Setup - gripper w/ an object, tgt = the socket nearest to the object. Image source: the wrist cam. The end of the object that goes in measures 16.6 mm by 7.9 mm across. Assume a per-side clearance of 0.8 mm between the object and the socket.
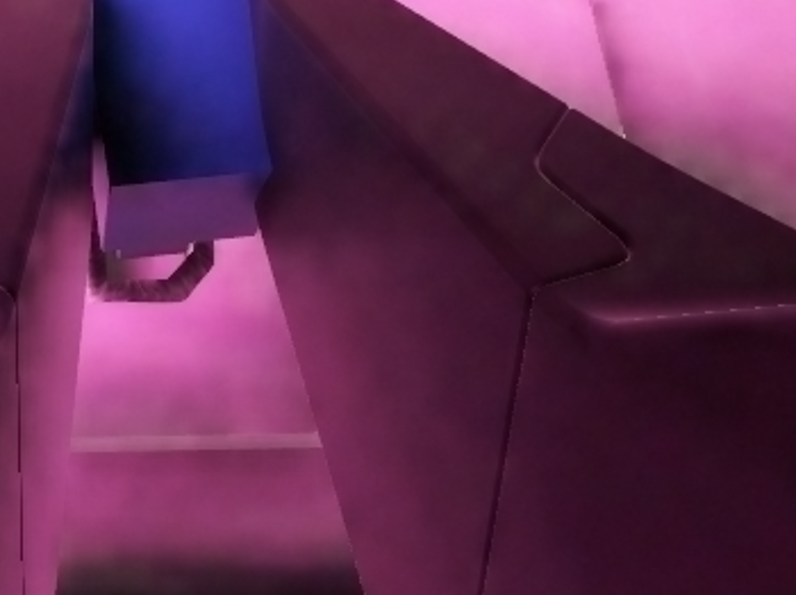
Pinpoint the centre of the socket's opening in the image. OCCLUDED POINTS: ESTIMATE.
(146, 197)
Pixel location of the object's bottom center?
(149, 160)
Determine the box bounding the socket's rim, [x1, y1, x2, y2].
[99, 119, 193, 280]
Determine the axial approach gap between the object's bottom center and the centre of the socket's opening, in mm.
34
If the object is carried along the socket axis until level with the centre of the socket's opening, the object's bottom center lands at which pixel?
(134, 264)
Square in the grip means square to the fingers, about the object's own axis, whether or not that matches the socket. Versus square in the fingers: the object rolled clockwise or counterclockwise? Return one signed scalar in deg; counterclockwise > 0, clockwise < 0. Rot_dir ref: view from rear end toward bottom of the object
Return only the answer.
6
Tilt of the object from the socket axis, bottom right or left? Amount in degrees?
1° left
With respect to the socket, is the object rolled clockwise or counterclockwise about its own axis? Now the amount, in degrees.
5° counterclockwise
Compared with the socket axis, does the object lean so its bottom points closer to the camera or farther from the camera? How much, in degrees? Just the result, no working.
0°
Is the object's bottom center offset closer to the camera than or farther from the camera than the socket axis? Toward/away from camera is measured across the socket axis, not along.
closer
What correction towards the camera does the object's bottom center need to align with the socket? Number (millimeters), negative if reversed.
-8
